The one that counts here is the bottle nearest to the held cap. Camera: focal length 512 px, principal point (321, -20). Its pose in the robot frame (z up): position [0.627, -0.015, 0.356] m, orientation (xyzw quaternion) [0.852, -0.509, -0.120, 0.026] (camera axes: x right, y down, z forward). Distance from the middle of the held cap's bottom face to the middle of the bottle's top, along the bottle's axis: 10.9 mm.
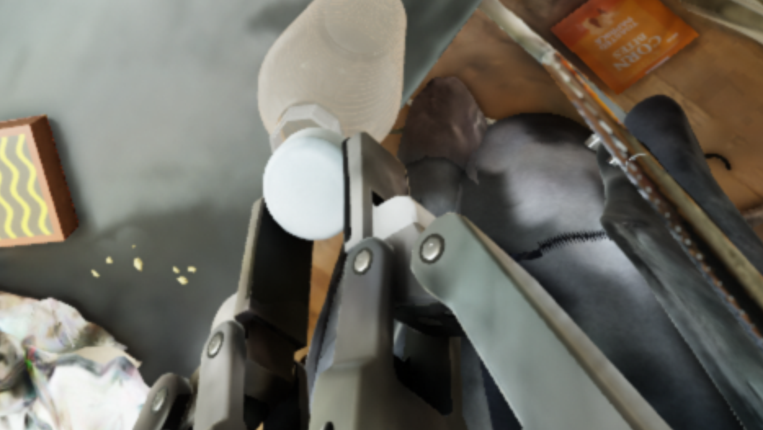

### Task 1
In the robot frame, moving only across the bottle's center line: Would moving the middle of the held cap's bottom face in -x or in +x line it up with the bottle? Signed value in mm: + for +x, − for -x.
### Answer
-0.8

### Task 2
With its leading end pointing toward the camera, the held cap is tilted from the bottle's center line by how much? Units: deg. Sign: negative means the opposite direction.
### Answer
-11

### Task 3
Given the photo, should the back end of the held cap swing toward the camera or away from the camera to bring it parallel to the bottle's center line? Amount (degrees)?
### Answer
11° away

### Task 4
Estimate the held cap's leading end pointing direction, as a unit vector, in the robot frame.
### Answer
[-0.18, -0.10, -0.98]

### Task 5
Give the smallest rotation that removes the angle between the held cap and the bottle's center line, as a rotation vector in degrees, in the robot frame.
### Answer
[6, -10, 0]

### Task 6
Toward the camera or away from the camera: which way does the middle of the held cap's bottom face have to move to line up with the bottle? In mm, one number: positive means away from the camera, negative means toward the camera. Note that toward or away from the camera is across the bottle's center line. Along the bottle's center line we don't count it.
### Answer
-0.2

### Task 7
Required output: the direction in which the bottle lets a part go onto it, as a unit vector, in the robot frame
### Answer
[0.00, 0.00, -1.00]

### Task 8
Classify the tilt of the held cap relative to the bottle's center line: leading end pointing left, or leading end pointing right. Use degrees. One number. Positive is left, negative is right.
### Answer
-4

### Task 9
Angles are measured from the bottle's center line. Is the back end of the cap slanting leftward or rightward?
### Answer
It slants leftward.

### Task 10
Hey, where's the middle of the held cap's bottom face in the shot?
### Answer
(318, 174)

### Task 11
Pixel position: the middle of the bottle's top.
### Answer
(304, 148)

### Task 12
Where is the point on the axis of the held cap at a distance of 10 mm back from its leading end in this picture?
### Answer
(312, 186)

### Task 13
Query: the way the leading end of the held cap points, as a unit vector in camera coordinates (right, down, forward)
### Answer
[0.18, 0.04, 0.98]

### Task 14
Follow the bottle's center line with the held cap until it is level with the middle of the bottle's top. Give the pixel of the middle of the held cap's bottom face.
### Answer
(324, 157)

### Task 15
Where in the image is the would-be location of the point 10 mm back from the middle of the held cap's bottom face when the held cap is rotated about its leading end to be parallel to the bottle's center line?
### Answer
(312, 192)

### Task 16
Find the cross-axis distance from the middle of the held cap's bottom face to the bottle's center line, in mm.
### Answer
7.6
